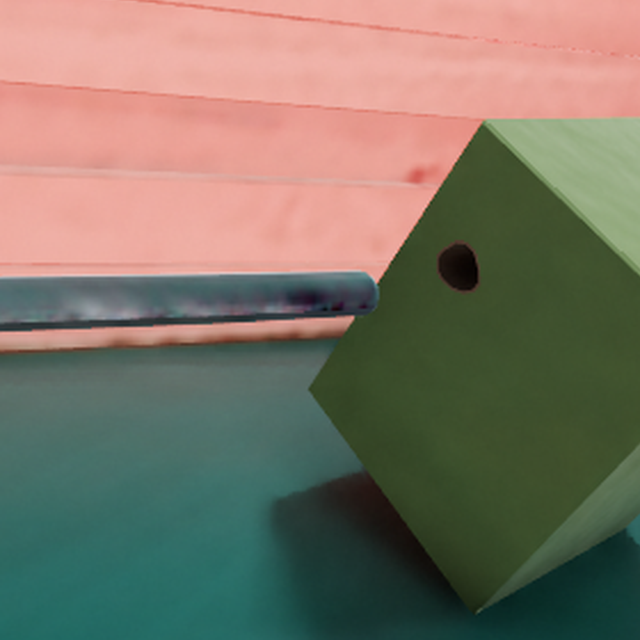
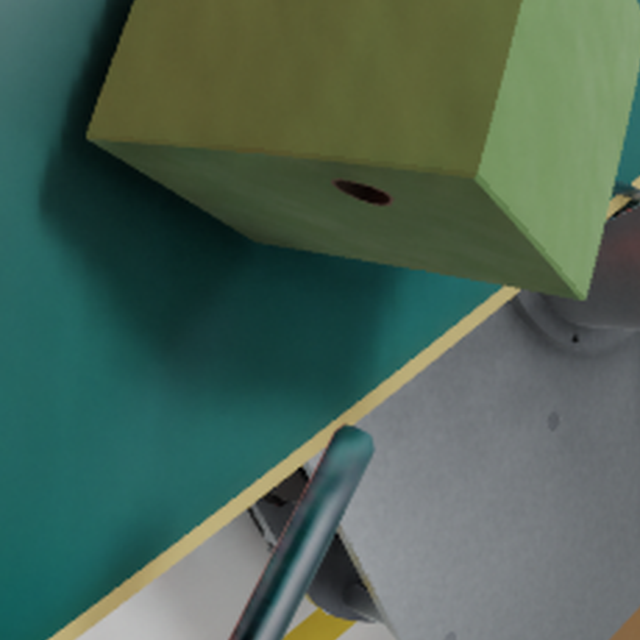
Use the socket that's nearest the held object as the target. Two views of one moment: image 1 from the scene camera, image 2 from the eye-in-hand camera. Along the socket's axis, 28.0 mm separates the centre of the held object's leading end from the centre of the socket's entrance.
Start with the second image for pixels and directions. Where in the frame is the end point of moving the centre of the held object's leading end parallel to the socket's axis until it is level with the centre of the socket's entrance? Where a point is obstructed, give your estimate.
[423, 215]
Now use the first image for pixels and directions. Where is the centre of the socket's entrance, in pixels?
[458, 269]
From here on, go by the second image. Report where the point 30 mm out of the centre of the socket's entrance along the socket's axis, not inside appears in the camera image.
[290, 426]
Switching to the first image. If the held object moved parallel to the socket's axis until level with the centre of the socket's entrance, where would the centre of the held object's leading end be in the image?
[505, 267]
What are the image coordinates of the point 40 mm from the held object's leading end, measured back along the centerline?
[47, 301]
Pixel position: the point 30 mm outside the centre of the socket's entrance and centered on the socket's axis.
[311, 295]
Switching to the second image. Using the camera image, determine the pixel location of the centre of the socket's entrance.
[362, 192]
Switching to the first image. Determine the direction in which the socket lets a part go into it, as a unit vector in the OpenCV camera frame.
[0.73, -0.08, 0.68]
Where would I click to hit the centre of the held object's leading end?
[370, 293]
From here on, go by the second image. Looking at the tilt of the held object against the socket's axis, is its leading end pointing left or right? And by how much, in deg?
right, 9 deg
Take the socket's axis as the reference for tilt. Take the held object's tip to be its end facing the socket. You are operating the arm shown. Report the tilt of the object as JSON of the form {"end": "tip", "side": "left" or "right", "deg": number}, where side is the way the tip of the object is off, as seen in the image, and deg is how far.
{"end": "tip", "side": "right", "deg": 9}
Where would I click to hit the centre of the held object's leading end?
[359, 431]
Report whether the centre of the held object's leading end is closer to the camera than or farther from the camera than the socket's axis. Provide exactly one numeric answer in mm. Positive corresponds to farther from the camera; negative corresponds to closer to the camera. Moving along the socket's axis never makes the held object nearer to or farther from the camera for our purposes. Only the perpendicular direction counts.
2.1
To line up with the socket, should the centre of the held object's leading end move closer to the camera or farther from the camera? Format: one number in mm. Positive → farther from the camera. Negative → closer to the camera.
-2.1
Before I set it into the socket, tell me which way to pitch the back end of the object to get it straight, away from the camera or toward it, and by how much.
Away from the camera by 8°
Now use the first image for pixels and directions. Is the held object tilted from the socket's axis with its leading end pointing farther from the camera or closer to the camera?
closer
